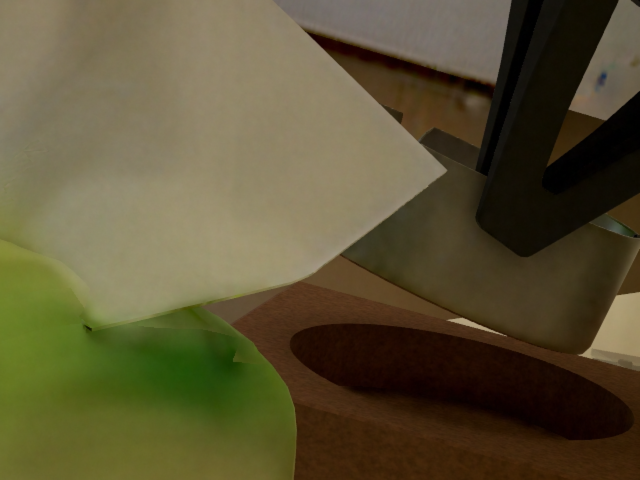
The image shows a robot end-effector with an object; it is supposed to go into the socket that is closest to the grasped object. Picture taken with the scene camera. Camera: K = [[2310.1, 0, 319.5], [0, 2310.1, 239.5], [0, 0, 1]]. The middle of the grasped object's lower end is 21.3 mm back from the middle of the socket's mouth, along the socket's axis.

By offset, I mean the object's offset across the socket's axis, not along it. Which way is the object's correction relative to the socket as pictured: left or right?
Right
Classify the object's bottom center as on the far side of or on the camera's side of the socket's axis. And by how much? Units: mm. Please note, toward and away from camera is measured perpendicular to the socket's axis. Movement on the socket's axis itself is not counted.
far side, 1 mm
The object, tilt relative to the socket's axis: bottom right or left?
left
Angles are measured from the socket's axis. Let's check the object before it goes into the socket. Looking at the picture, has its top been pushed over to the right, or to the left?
Right
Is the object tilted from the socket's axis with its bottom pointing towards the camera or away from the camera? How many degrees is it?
towards, 5.0 degrees
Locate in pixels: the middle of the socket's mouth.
(461, 378)
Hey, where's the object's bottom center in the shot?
(427, 278)
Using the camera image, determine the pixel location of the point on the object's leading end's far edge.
(431, 258)
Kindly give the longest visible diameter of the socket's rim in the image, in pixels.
353 px
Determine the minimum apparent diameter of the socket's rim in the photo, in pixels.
86 px
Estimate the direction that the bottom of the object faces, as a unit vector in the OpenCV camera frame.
[-0.43, 0.89, 0.13]
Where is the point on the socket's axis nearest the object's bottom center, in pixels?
(481, 291)
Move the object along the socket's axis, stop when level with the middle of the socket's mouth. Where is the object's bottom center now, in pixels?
(408, 364)
